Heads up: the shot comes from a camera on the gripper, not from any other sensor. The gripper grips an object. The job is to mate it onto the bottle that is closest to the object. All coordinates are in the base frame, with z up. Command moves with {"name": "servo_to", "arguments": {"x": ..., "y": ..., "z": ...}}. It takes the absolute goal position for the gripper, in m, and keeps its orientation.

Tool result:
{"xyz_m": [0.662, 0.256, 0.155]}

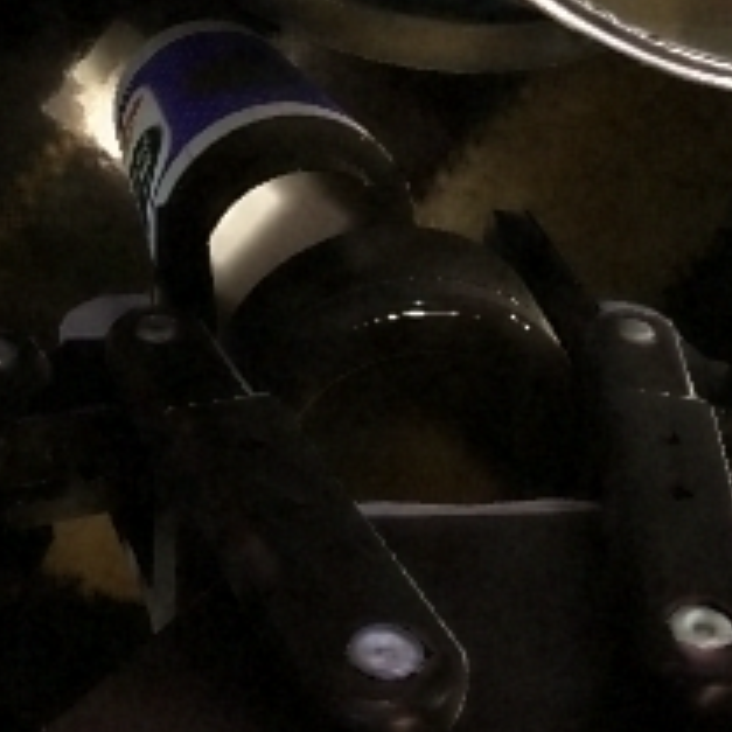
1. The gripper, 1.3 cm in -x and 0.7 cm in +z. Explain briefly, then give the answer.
Now at [0.662, 0.256, 0.155]
Move by [-0.013, 0.000, 0.007]
x: 0.662 - 0.013 = 0.649
y: 0.256 + 0.000 = 0.256
z: 0.155 + 0.007 = 0.162
Answer: {"name": "servo_to", "arguments": {"x": 0.649, "y": 0.256, "z": 0.162}}
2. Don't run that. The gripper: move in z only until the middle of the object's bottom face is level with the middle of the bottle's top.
{"name": "servo_to", "arguments": {"x": 0.662, "y": 0.256, "z": 0.121}}
